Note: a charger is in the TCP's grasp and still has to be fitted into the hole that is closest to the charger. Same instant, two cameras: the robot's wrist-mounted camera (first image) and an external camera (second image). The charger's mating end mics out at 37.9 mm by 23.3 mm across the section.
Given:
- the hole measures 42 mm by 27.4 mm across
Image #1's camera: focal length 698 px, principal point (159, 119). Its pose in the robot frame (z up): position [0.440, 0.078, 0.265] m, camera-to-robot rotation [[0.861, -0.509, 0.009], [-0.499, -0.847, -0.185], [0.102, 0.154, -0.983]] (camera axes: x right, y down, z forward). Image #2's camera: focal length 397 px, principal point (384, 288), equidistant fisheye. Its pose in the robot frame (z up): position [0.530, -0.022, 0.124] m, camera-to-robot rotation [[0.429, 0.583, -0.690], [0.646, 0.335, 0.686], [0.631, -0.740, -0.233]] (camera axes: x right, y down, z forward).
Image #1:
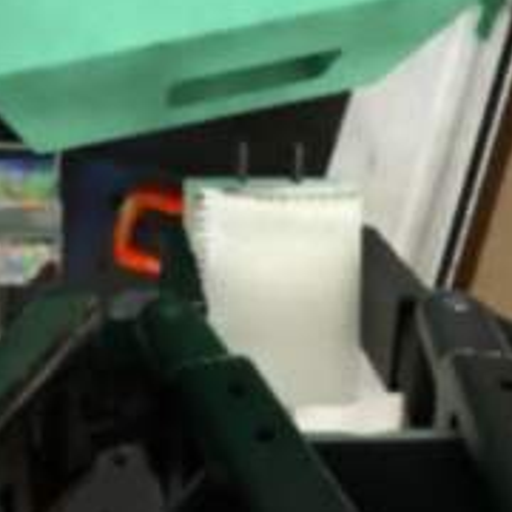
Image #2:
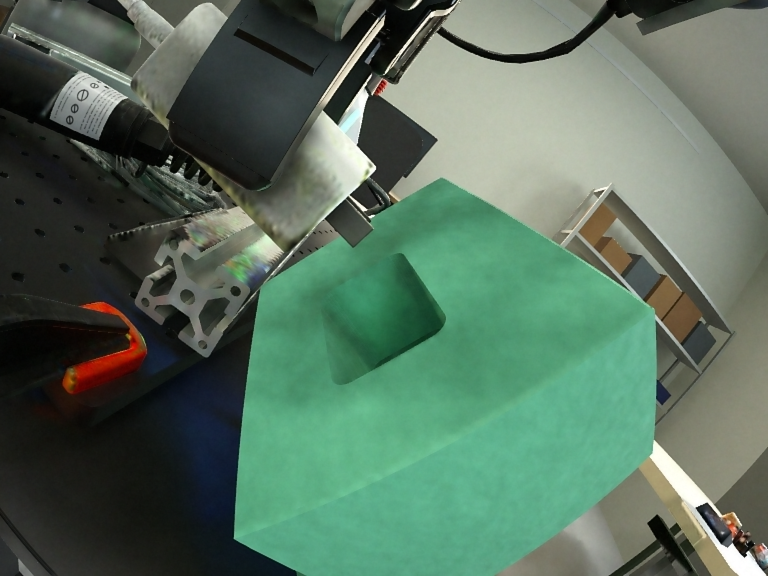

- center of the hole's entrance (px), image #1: (250, 80)
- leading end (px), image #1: (269, 143)
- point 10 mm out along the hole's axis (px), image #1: (260, 119)
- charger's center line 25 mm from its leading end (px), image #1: (268, 252)
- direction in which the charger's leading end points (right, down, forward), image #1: [0.01, -1.00, 0.00]
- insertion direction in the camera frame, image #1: [-0.21, -0.96, 0.20]
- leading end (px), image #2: (363, 233)
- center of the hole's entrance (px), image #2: (372, 308)
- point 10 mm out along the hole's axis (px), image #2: (351, 277)
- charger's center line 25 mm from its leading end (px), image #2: (285, 152)
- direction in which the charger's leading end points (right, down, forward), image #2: [0.67, 0.70, 0.26]
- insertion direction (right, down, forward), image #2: [0.47, 0.74, 0.48]
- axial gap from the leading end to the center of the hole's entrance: 17.3 mm
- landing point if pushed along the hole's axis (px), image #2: (398, 291)
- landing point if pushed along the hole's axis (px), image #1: (251, 73)
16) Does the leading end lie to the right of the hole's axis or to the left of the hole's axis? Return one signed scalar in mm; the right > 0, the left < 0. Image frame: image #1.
0.6
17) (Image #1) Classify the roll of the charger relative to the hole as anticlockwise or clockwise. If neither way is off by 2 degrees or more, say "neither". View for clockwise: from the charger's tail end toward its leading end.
neither
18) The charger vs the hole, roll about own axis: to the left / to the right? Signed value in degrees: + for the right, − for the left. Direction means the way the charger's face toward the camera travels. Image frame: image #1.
1
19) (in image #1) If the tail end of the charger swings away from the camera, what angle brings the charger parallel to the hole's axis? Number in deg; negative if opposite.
-10
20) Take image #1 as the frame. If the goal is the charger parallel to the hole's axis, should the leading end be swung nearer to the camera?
no
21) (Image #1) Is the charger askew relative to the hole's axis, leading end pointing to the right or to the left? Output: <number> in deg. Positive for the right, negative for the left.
14
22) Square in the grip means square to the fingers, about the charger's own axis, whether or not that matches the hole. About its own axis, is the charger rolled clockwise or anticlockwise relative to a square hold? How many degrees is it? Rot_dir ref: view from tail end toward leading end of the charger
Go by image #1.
0 degrees
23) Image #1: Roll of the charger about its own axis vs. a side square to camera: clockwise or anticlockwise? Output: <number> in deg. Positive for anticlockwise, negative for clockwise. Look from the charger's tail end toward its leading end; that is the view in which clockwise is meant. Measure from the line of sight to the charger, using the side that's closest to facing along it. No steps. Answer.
-12
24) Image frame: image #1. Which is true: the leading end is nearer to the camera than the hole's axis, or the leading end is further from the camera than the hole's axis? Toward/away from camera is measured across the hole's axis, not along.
nearer
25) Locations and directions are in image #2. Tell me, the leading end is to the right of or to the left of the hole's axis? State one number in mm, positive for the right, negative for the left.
7.6
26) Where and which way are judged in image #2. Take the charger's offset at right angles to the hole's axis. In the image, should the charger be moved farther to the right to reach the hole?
No
